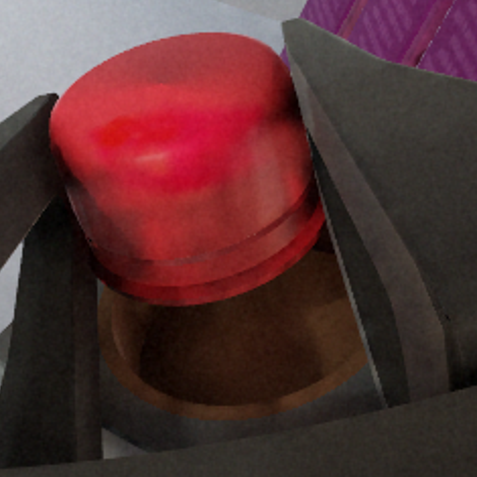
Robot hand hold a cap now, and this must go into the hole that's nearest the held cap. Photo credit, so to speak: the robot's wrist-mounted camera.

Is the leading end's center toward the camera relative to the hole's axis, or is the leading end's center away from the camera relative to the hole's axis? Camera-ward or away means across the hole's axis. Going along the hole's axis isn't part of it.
away
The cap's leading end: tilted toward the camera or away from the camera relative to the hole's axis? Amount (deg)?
toward, 5 deg
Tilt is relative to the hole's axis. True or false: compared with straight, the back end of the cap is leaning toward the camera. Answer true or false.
false
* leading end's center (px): [208, 220]
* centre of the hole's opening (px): [248, 289]
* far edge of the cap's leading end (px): [186, 157]
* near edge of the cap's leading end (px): [236, 298]
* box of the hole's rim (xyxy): [111, 194, 391, 406]
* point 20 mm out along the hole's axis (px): [210, 184]
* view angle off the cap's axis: 54 deg
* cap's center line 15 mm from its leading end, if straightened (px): [176, 132]
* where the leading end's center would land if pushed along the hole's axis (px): [231, 283]
